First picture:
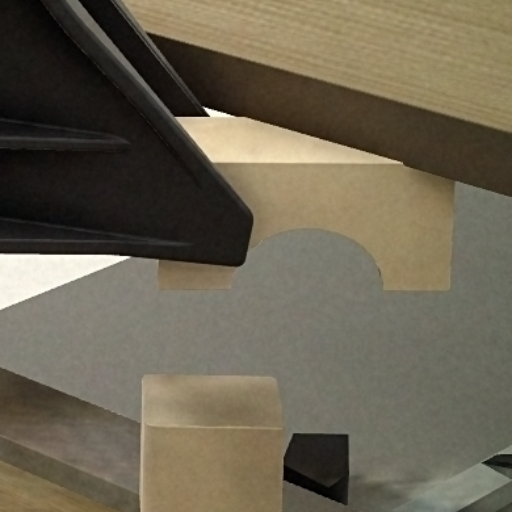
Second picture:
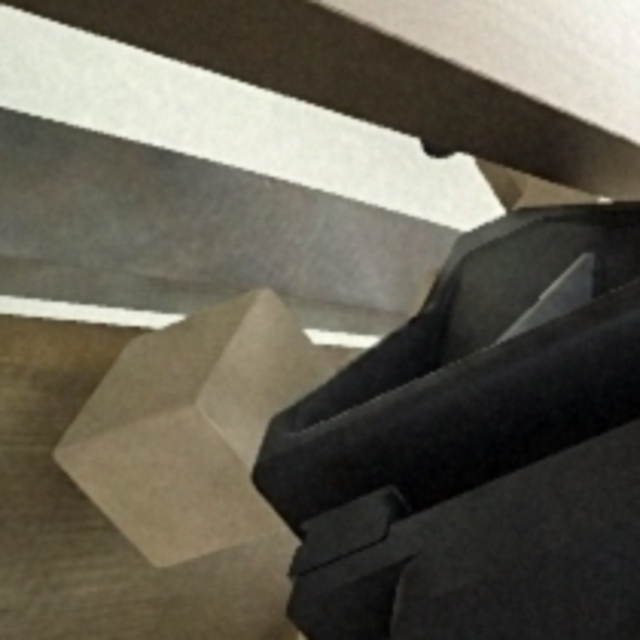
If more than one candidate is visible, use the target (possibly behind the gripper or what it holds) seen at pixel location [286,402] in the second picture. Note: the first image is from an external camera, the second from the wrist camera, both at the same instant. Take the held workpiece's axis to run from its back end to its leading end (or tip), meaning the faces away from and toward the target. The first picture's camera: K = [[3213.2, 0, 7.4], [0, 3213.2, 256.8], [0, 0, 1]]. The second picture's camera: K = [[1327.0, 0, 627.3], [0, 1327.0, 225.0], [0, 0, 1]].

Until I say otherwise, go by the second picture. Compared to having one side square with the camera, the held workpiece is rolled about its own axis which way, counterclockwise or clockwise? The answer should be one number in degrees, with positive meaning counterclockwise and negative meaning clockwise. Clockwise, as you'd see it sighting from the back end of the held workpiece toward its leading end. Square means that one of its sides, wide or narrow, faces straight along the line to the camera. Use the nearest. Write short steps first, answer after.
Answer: Across its leading end, its midline runs from (449, 215) to (537, 349)
Square to the camera, that would run from (464, 201) to (524, 368)
So it's rolled about 29° counterclockwise
Answer: 29

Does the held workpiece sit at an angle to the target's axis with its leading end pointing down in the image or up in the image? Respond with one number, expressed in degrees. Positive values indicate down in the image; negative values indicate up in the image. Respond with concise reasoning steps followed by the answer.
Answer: Leading end at (494, 284)
10 mm back along its center line: (548, 265)
If it were straight, that would be at (547, 265)
The difference has a component of 0.6 px down in the image
At about 6.25 px/mm, that's 0.6 / 6.25 = 0.1 mm
Its back end leans asin(0.1 / 10) = 1° that way, so its leading end points up in the image
Answer: -1

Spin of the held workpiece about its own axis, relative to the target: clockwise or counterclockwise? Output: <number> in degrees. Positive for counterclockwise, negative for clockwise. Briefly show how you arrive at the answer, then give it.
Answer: Across its leading end, its midline runs from (449, 215) to (537, 349)
Matched to the target, that would run from (449, 215) to (537, 349)
So it's rolled about 0°
Answer: 0

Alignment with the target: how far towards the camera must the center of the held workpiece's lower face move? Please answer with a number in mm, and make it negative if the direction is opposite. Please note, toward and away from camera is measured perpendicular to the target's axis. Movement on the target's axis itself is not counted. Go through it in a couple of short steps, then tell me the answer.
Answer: The second picture: leading end at (494, 284), target at (286, 402)
The first picture: leading end at (299, 265), target at (212, 399)
Let g be the gap along the axis, d the offset away from the second picture's camera, and s the offset downward in the second picture
s ≈ -6.2 mm
In the second picture it looks 36.8 mm out along the axis: 0.81 g + 0.58 d + 0.01 s = 36.8
In the first picture it looks 17.9 mm across the axis (right is positive): 0.89 d - 0.45 s = 17.9
Solving: g = 33.4 mm, d = 17.0 mm
Answer: 17.0
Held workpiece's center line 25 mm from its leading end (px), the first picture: (303, 156)
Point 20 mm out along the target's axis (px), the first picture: (214, 316)
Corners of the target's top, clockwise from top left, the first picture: (141, 373), (278, 375), (285, 427), (143, 425)
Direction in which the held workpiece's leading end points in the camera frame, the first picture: [0.00, 0.93, 0.37]
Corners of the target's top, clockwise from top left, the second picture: (267, 278), (362, 402), (306, 533), (194, 401)
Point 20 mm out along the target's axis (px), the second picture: (389, 365)
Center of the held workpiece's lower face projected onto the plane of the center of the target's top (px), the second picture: (329, 345)
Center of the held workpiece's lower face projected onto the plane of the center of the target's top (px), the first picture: (293, 406)
